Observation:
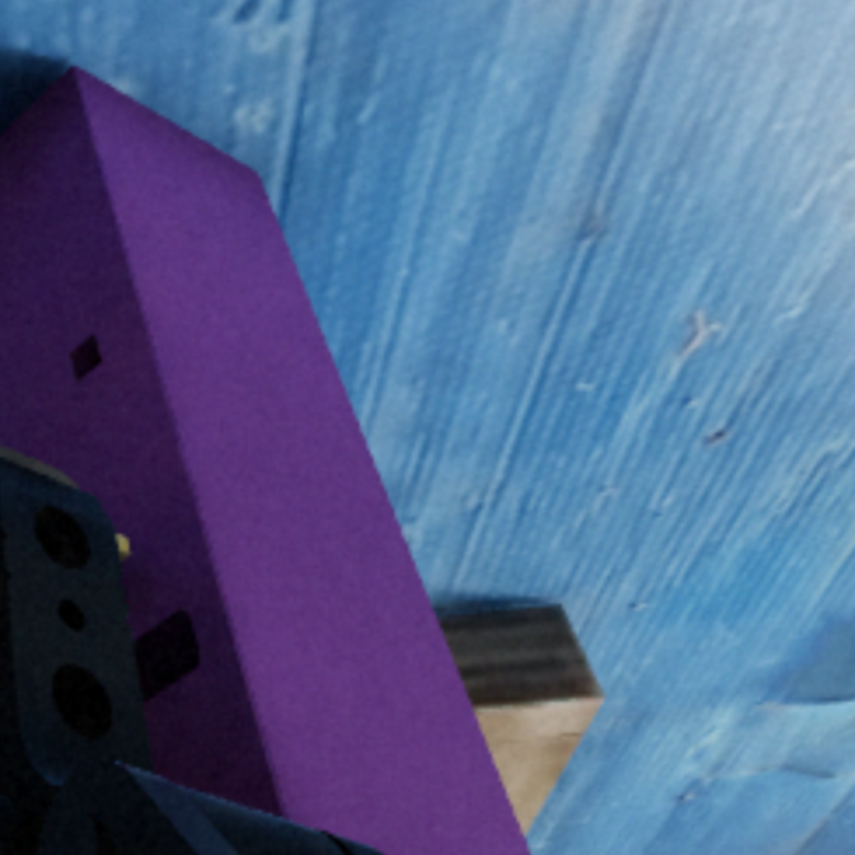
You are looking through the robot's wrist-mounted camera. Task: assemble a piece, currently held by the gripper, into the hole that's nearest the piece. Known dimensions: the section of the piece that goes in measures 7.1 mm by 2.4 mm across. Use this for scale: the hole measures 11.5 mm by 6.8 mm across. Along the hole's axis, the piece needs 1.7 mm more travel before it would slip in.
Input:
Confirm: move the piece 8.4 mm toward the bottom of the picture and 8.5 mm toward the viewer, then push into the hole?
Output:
Not yet. Swing the piece's back end 3.6° toward the viewer, pivoting on its leading end. Twist it 9.5° anticlockwise, as seen from its back end. Then make that move, and push it straight in.

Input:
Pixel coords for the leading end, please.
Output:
(116, 559)

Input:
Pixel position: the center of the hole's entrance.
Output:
(156, 659)

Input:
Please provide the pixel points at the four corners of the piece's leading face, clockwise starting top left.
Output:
(95, 560), (136, 538), (138, 558), (97, 581)

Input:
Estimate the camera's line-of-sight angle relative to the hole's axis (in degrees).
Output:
46.3°

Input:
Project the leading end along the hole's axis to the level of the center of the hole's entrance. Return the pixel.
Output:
(127, 564)

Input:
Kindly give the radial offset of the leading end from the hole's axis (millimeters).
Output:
12.0 mm
